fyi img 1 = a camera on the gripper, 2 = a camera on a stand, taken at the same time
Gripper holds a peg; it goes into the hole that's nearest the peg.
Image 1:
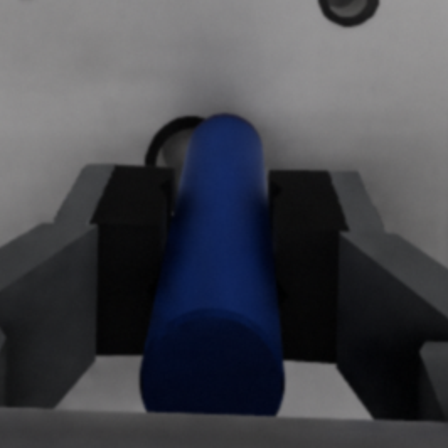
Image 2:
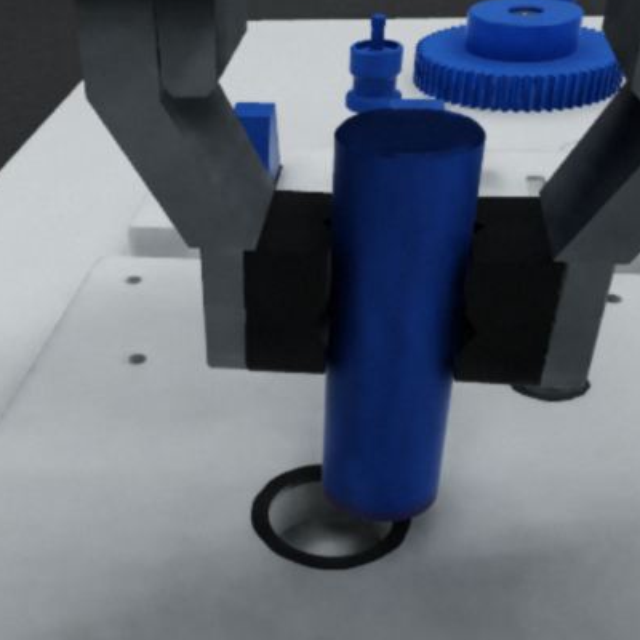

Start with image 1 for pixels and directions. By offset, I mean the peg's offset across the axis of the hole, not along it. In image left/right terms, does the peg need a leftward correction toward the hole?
Yes
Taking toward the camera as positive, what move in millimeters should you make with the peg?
-5.3 mm
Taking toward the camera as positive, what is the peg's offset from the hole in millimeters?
5.3 mm
